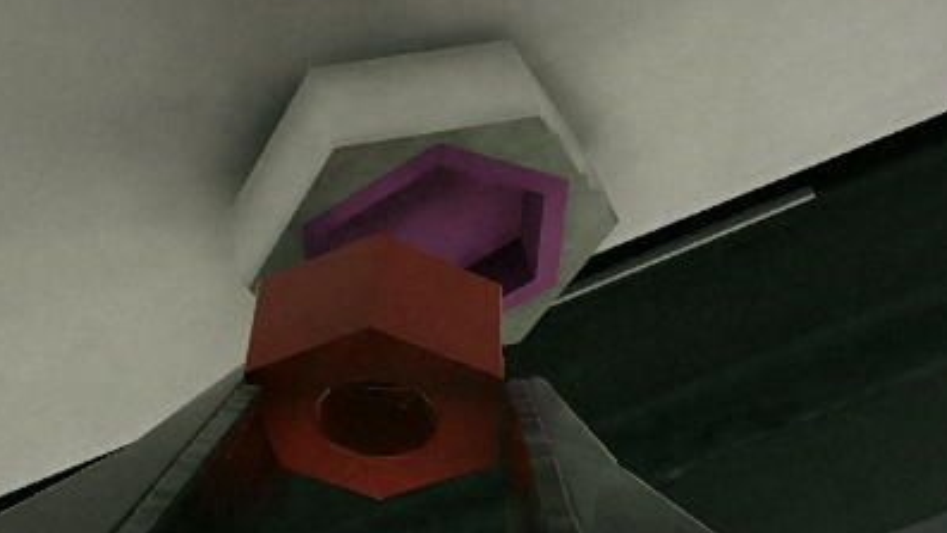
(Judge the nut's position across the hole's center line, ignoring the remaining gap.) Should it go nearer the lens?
No
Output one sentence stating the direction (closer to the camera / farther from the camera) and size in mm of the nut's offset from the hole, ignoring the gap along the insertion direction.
The nut is 7.5 mm closer to the camera.
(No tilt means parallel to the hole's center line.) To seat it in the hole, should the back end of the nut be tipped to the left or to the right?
right
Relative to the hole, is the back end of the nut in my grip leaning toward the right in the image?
No
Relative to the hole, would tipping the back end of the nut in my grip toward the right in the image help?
Yes
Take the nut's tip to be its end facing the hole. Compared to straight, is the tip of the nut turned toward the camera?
No
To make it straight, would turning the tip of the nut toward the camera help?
Yes
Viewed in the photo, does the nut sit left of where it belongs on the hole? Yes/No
Yes
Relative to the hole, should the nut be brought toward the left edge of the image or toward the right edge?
It should be brought toward the right edge.
